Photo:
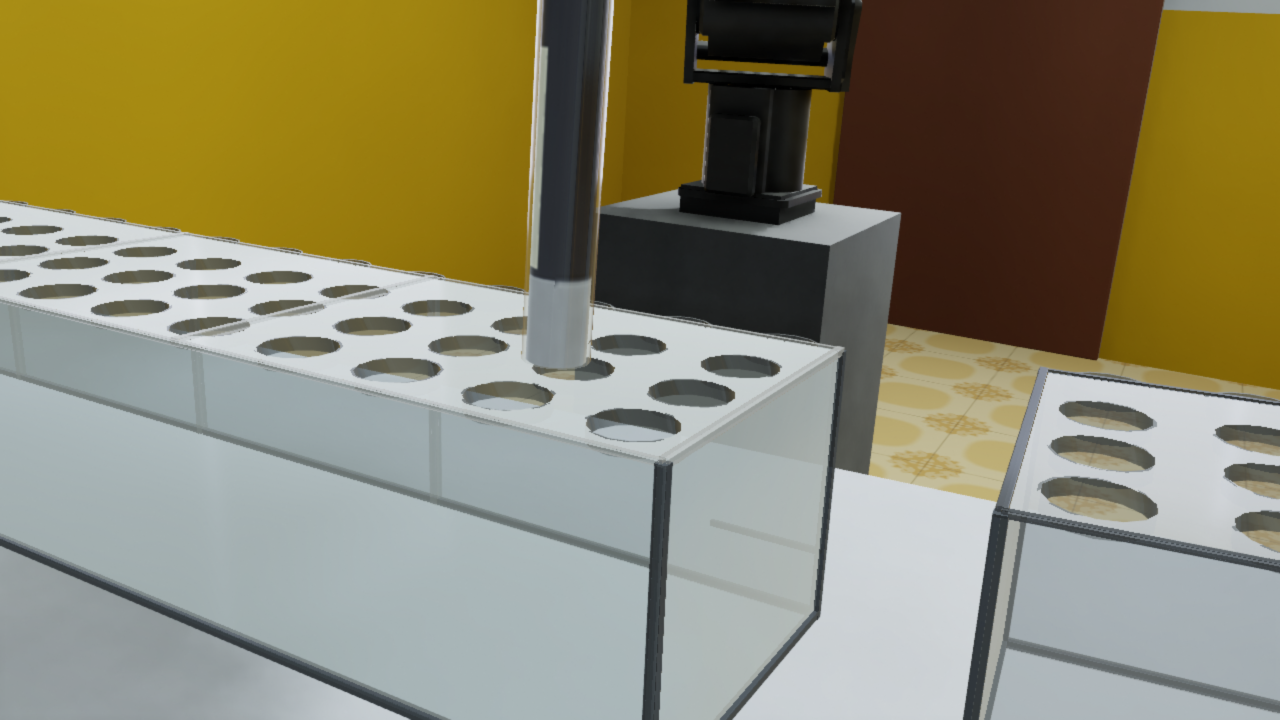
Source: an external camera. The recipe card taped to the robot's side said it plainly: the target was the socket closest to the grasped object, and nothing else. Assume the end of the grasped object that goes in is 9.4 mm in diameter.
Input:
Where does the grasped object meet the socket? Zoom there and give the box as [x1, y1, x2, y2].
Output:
[390, 140, 730, 480]
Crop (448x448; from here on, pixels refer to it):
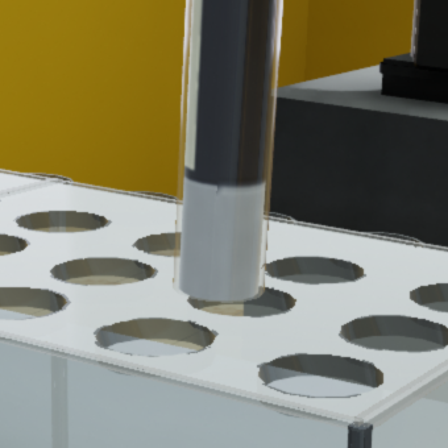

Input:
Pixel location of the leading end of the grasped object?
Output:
[218, 288]

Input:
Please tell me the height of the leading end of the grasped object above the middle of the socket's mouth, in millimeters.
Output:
2.6 mm

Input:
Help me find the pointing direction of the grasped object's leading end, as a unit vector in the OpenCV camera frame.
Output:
[-0.08, 0.95, 0.30]

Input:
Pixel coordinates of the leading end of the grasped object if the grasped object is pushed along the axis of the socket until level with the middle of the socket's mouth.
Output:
[217, 312]

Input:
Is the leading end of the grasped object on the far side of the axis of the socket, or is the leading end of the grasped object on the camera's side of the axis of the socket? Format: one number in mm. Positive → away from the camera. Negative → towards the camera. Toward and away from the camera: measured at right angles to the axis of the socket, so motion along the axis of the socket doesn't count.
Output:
-4.2

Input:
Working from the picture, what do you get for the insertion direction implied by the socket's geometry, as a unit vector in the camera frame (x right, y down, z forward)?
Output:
[-0.06, 0.96, 0.29]

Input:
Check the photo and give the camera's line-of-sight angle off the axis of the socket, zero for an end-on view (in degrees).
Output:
73 degrees

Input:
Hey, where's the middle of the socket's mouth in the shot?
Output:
[242, 301]

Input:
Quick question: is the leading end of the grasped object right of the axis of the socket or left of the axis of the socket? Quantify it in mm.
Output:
left, 2.5 mm

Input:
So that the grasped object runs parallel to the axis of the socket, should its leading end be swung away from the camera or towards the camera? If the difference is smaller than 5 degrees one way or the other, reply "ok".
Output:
ok

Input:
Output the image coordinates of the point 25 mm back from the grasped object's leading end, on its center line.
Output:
[231, 47]

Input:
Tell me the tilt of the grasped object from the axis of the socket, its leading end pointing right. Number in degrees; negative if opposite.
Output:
-1

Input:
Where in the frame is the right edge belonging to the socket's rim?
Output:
[297, 303]
